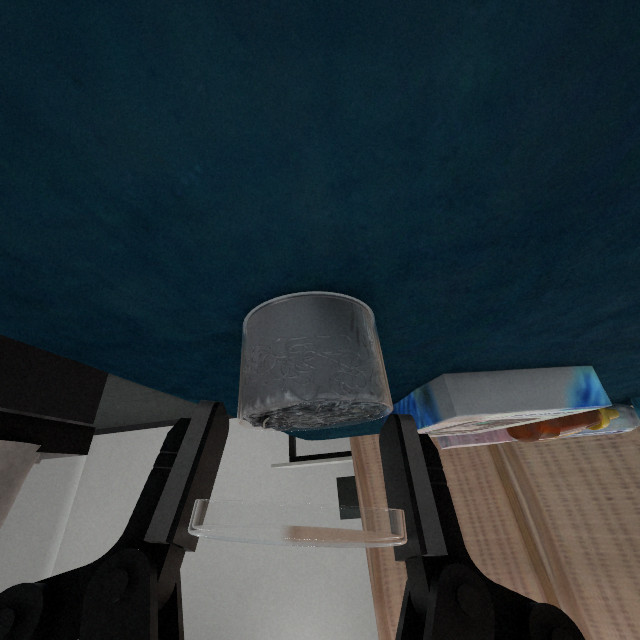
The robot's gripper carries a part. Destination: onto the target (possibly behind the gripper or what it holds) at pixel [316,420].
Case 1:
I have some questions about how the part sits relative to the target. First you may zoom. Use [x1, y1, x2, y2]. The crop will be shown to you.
[90, 250, 480, 640]
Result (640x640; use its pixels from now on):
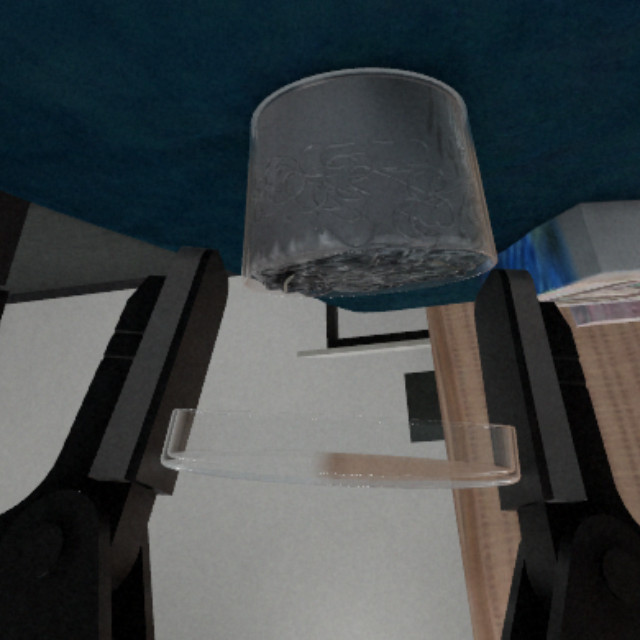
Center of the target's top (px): [371, 279]
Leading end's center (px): [345, 418]
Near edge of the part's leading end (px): [340, 415]
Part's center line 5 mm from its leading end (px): [343, 453]
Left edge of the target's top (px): [243, 290]
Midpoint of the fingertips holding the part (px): [354, 286]
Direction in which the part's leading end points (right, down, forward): [0.04, -0.82, 0.57]
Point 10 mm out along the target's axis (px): [375, 327]
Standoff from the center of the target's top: 25.3 mm
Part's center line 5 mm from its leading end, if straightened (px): [347, 452]
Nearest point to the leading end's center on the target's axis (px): [381, 410]
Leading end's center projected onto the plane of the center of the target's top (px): [339, 274]

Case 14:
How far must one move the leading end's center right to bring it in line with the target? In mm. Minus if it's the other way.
6.9

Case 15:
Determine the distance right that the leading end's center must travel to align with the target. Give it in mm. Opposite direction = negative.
6.9

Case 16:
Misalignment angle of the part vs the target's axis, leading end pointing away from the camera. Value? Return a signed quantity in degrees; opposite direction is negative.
6

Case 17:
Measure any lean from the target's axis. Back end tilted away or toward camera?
toward

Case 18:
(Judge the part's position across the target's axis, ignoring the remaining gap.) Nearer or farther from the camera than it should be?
nearer

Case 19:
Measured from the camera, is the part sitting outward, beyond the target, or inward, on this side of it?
Inward

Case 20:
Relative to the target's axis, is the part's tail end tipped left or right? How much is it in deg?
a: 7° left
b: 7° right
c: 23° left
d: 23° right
a

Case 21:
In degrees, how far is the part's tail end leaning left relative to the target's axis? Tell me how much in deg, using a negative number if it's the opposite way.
7
